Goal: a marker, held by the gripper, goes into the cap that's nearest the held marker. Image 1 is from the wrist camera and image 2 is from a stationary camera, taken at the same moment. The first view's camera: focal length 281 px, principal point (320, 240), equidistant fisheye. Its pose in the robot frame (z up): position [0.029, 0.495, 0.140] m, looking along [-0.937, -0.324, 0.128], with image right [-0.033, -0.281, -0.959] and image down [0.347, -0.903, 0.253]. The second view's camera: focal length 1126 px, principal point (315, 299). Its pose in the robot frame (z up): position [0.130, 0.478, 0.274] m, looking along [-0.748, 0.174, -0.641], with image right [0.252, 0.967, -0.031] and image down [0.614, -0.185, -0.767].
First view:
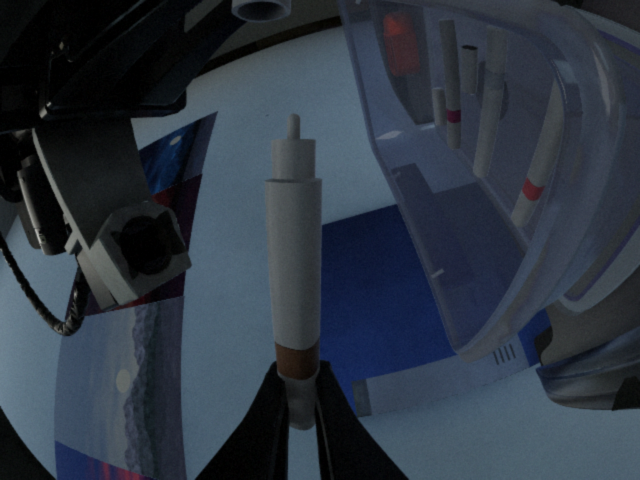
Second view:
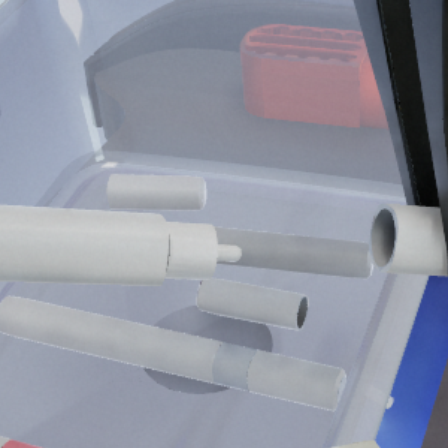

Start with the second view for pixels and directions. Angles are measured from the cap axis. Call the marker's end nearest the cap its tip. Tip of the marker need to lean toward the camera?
Yes
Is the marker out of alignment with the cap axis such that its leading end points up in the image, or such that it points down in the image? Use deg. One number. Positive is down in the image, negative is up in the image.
-1
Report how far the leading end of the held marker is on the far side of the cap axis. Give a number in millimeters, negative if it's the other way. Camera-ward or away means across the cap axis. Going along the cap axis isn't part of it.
6.6
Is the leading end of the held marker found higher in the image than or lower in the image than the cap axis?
lower
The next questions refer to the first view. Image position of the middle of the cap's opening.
(261, 11)
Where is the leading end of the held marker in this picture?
(294, 113)
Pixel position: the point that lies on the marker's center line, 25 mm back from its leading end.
(294, 217)
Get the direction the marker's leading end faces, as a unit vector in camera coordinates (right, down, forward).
[0.01, -0.95, -0.32]
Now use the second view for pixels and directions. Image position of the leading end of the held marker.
(241, 253)
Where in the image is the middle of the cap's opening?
(383, 237)
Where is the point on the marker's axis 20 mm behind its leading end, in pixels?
(136, 248)
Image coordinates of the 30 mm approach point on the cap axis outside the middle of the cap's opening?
(230, 227)
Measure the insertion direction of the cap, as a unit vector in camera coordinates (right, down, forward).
[0.94, 0.04, 0.35]
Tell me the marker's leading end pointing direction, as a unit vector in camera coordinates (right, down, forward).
[0.93, 0.03, 0.38]
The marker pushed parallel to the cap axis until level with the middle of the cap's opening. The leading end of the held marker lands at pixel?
(367, 261)
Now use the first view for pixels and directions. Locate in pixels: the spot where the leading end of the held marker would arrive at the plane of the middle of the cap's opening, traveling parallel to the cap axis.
(295, 13)
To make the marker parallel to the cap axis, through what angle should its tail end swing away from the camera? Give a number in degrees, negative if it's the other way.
2
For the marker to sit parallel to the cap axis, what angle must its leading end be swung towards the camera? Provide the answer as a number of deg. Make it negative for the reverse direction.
2
